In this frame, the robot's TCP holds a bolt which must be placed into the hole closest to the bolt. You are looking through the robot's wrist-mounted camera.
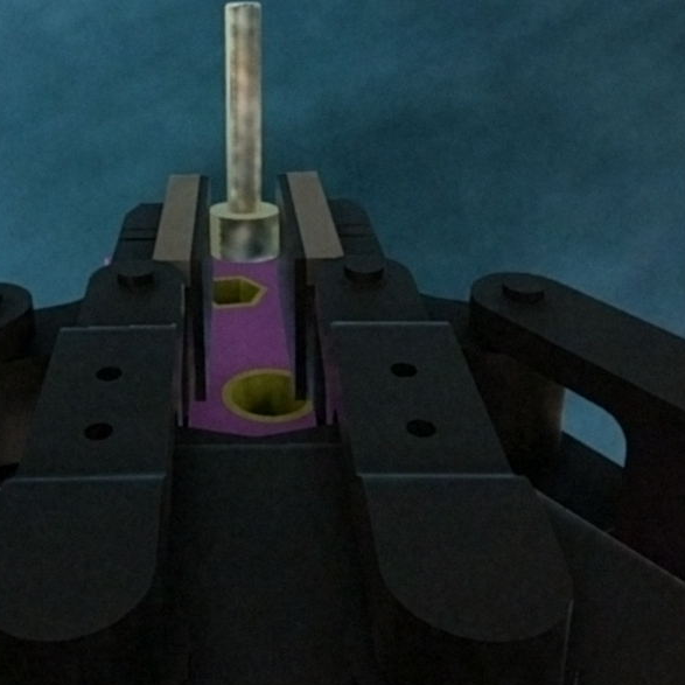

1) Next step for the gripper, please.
Swing the bolt's back end 6° nearer to the camera, pivoting on its leading end. Move the bolt 4.5 mm to the right and 5.2 mm further from the camera. Then guide it straight in.

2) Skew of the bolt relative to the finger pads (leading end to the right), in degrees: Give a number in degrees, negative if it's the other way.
-1
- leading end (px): (244, 252)
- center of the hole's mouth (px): (269, 394)
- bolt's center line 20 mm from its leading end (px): (243, 136)
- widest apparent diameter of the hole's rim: 78 px
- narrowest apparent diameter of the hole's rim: 43 px
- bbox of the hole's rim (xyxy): [230, 373, 308, 416]
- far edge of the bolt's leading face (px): (244, 242)
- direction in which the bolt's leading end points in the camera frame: [0.02, 0.98, 0.20]
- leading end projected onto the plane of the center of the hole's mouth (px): (245, 409)
